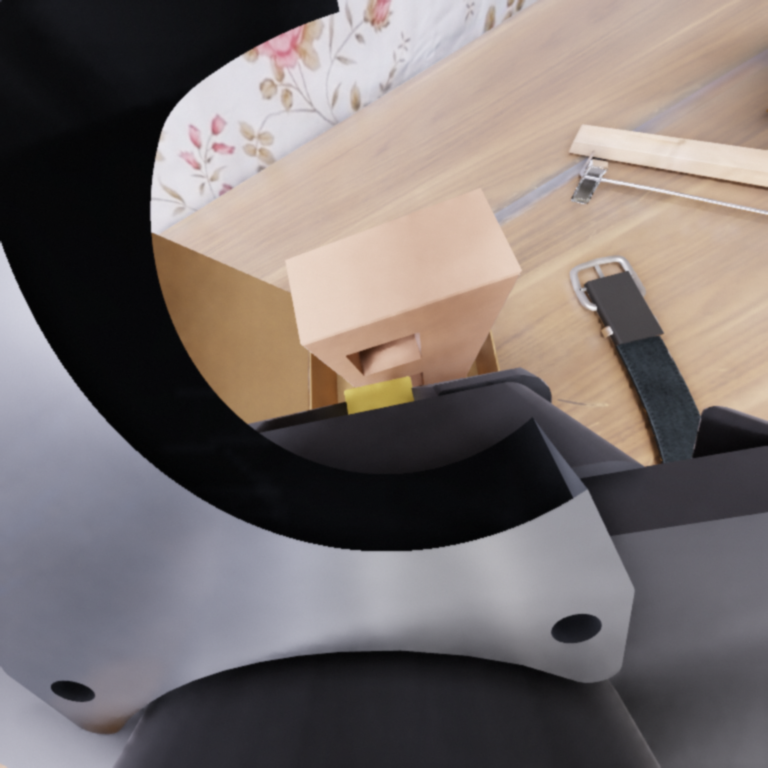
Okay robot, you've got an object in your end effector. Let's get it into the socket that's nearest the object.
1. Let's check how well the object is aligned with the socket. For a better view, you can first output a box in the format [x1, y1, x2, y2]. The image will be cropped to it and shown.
[270, 280, 450, 460]
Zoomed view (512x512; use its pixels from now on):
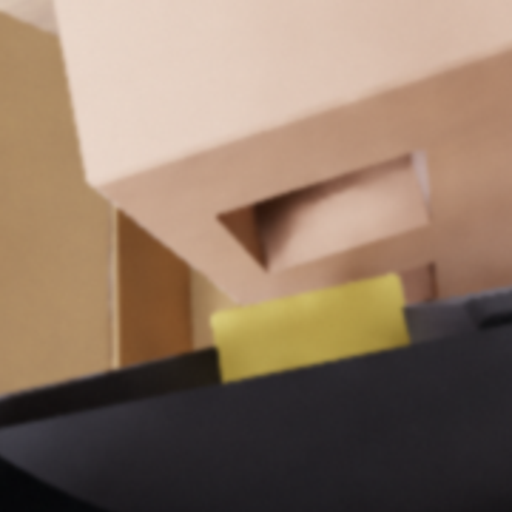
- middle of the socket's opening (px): (335, 219)
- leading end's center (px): (314, 308)
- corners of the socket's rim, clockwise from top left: (213, 215), (425, 148), (431, 223), (267, 274)
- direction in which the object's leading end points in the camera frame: [-0.19, -0.96, 0.21]
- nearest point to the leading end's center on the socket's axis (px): (355, 290)
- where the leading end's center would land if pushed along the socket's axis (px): (296, 240)
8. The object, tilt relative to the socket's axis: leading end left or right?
right
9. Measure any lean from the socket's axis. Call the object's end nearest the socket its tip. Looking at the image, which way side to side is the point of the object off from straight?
Right
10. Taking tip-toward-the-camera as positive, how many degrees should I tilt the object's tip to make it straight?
-4 degrees
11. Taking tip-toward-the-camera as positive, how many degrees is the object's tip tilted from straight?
4 degrees
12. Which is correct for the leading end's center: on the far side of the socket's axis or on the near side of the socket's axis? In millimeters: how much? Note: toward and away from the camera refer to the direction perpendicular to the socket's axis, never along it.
far side, 4.4 mm
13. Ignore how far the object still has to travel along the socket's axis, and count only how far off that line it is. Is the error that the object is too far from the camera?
Yes
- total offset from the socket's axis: 8.6 mm
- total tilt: 6°
